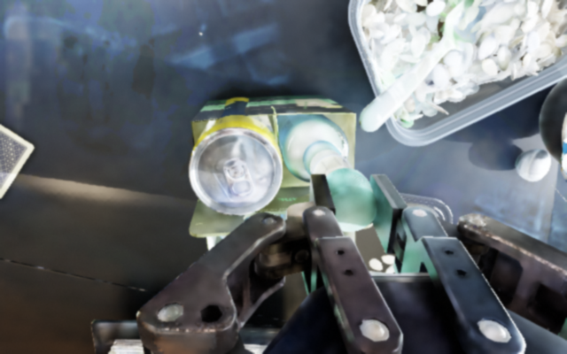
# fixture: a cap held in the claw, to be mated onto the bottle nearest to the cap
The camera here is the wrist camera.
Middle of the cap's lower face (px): (344, 189)
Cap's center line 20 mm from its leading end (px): (351, 209)
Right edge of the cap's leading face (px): (368, 190)
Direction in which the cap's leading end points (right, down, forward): [0.00, -0.42, 0.91]
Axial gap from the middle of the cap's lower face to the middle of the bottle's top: 11 mm
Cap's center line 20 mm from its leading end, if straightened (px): (355, 205)
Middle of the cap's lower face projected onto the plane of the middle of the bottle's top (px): (338, 182)

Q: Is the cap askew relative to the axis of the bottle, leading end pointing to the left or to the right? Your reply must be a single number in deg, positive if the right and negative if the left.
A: 6

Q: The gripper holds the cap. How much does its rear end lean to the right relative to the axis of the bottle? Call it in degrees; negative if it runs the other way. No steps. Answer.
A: -6
